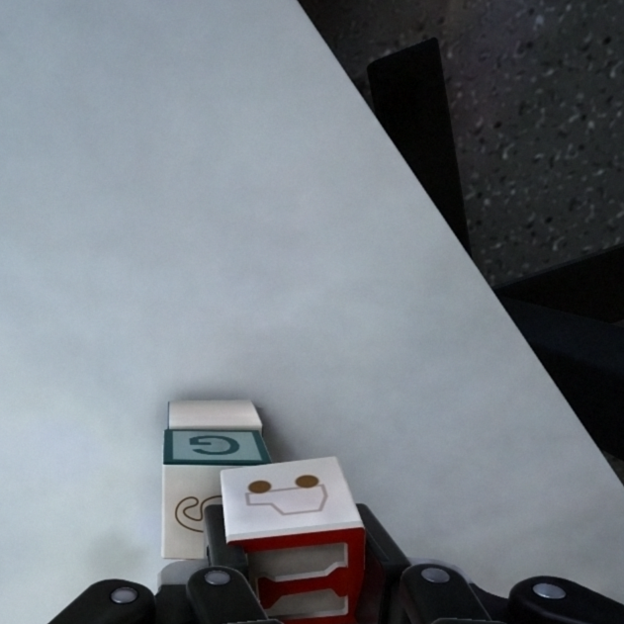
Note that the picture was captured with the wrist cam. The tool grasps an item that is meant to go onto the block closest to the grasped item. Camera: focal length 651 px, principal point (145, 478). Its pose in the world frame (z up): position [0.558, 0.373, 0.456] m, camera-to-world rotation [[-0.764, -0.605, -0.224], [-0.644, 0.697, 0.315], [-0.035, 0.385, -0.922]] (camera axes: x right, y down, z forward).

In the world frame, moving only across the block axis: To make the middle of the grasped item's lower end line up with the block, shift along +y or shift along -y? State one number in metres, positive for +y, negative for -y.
0.0140
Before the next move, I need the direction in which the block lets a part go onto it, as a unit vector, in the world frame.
[0.00, 0.00, -1.00]
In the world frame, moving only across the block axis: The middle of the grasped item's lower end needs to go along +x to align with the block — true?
yes
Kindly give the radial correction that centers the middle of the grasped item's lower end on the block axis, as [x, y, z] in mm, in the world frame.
[10.7, 14.0, 0.0]
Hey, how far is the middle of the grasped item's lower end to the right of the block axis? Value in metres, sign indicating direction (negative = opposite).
0.0175
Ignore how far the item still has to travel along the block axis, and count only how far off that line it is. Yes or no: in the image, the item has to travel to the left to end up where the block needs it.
Yes
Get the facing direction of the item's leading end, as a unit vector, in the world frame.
[0.11, -0.15, -0.98]
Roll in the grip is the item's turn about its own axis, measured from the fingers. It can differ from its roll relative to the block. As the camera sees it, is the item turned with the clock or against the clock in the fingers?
against
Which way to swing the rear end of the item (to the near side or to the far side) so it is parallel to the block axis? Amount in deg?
near side, 10 degrees
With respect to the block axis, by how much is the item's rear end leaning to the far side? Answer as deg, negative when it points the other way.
10
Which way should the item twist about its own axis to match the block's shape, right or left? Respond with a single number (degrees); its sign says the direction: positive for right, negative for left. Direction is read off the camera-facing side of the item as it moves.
9
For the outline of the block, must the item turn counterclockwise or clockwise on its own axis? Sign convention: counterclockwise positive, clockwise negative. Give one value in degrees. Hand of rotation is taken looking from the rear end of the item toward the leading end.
-9
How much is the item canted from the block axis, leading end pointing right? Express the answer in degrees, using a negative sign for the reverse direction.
4
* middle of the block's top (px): (215, 513)
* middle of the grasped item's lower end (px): (281, 508)
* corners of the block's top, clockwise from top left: (161, 462), (274, 463), (266, 562), (161, 560)
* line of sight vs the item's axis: 37 degrees
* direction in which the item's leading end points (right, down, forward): [0.05, -0.55, 0.83]
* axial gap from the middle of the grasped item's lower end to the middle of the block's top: 0.0036 m
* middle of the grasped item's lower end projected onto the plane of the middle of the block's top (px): (279, 502)
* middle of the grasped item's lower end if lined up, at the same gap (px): (216, 519)
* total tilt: 11 degrees
